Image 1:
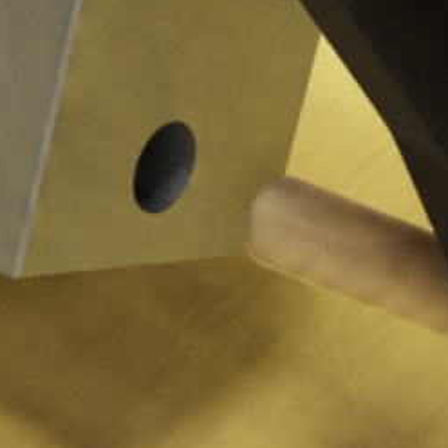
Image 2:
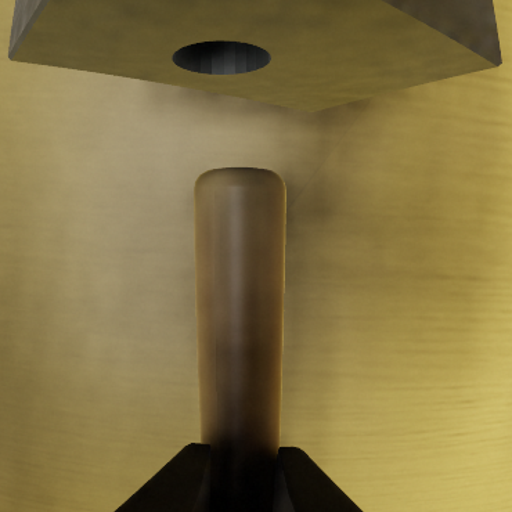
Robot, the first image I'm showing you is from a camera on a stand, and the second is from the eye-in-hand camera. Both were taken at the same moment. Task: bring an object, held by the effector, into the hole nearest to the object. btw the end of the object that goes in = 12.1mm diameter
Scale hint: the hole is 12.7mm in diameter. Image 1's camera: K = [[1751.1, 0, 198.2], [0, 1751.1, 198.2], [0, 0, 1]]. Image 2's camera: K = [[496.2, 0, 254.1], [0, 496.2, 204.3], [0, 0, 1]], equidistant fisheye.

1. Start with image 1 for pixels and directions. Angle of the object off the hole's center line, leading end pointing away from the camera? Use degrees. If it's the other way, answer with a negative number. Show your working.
Leading end at (265, 215)
20 mm back along its center line: (394, 267)
If it were straight, that would be at (395, 266)
The difference has a component of 0.8 px nearer to the camera
At about 3.65 px/mm, that's 0.8 / 3.65 = 0.2 mm
Its tail end leans asin(0.2 / 20) = 1° that way, so its leading end points further from the camera
Final answer: 1

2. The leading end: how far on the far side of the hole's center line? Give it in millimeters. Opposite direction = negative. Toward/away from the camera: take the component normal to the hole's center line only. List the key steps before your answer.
Image 1: leading end at (265, 215), hole at (165, 167)
Image 2: leading end at (240, 170), hole at (221, 59)
Let g be the gap along the axis, d the offset away from image 1's camera, and s the offset downward in image 1
s ≈ 0.9 mm
In image 1 it looks 14.3 mm out along the axis: 0.82 g + 0.57 d = 14.3
In image 2 it looks 2.5 mm across the axis (right is positive): 0.67 d - 0.75 s = 2.5
Solving: g = 14.1 mm, d = 4.7 mm
Final answer: 4.7

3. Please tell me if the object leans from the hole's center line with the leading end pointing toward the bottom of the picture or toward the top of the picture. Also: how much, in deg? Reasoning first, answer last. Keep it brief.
Leading end at (265, 215)
20 mm back along its center line: (394, 267)
If it were straight, that would be at (395, 266)
The difference has a component of 1.2 px toward the bottom of the picture
At about 8.14 px/mm, that's 1.2 / 8.14 = 0.1 mm
Its tail end leans asin(0.1 / 20) = 0° that way
Final answer: 0°

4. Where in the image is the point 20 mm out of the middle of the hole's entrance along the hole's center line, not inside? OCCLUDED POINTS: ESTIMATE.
(287, 216)

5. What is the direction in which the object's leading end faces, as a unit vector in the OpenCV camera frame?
[-0.77, -0.32, 0.56]

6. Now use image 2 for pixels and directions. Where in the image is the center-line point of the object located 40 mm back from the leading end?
(239, 458)

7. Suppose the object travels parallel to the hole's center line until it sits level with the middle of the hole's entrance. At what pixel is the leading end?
(239, 69)

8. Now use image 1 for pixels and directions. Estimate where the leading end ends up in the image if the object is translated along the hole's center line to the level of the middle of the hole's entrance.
(181, 181)

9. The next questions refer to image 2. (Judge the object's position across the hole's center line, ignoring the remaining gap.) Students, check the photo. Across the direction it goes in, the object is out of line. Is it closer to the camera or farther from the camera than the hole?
Farther

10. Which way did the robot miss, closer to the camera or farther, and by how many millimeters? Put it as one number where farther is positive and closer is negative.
+4.2 mm
